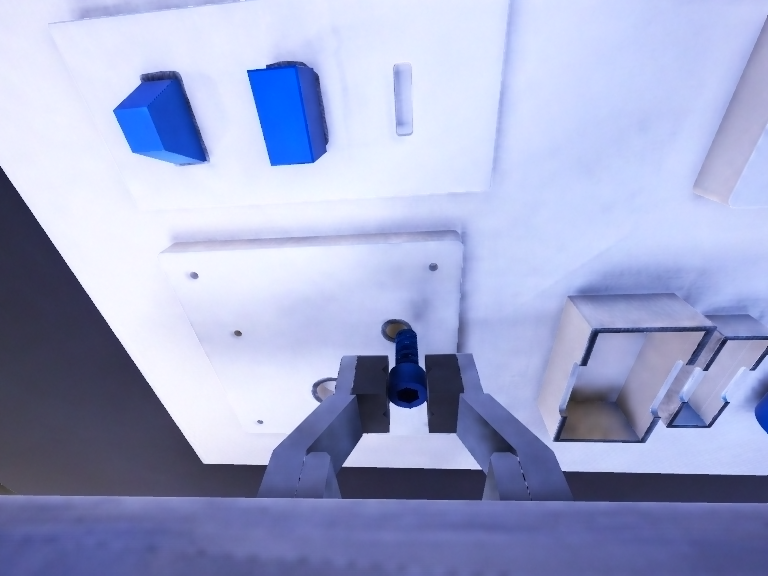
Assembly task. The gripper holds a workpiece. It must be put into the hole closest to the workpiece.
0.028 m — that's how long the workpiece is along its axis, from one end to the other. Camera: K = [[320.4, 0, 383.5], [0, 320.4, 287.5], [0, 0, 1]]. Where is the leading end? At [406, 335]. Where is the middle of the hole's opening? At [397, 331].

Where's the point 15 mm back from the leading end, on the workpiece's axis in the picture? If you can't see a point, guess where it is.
[407, 364]
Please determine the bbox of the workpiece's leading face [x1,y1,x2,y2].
[395, 327, 416, 343]
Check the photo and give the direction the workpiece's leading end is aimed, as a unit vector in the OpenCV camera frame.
[0.04, -0.53, 0.85]
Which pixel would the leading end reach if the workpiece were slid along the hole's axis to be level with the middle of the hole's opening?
[406, 324]
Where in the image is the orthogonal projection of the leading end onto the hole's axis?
[396, 343]
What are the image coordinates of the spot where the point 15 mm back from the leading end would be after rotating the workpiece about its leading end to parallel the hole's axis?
[406, 365]
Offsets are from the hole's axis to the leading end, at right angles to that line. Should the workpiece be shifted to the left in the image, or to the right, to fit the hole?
It should be shifted to the left.
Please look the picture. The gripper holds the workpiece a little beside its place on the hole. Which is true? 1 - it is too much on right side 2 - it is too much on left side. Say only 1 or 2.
1
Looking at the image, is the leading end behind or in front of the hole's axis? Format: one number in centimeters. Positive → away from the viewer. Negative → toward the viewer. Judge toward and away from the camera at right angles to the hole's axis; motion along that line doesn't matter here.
-0.40
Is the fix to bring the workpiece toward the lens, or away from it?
Away from the lens, 4.0 mm.
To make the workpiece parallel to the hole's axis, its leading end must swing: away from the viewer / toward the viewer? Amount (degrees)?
Toward, 0.7°
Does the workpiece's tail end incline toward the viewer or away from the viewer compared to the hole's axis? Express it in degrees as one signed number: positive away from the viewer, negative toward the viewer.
-0.7
